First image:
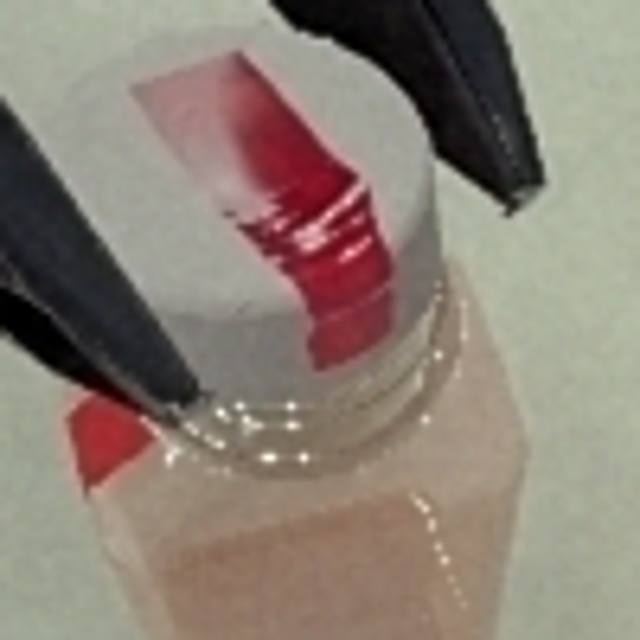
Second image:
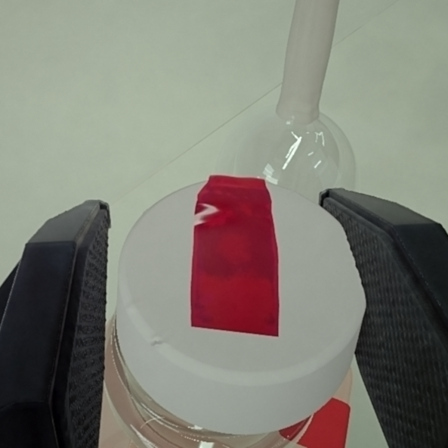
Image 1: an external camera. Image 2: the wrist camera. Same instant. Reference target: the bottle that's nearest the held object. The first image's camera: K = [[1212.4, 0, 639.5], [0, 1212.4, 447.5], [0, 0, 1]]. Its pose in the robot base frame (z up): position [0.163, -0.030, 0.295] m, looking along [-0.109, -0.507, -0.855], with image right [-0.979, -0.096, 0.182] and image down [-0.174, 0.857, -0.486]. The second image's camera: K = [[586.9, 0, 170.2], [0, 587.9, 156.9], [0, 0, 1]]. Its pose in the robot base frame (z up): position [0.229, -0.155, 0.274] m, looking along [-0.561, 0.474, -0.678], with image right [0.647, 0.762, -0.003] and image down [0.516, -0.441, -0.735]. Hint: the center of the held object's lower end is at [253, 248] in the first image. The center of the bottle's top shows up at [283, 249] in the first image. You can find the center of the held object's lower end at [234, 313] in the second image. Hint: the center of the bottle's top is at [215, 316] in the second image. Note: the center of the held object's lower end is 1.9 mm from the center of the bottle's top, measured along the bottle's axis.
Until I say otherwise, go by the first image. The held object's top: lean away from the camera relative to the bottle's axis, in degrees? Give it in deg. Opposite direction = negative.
1

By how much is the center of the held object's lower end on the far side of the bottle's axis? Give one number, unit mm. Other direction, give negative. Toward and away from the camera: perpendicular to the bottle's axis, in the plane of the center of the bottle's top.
-1
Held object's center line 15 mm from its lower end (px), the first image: [238, 150]
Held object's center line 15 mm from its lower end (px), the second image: [241, 260]
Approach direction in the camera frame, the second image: [0.00, 0.73, 0.68]
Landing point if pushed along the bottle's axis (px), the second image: [234, 319]
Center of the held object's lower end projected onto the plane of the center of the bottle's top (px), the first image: [254, 259]

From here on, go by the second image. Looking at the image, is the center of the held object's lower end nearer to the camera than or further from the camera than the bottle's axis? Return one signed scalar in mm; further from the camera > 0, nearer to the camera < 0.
0
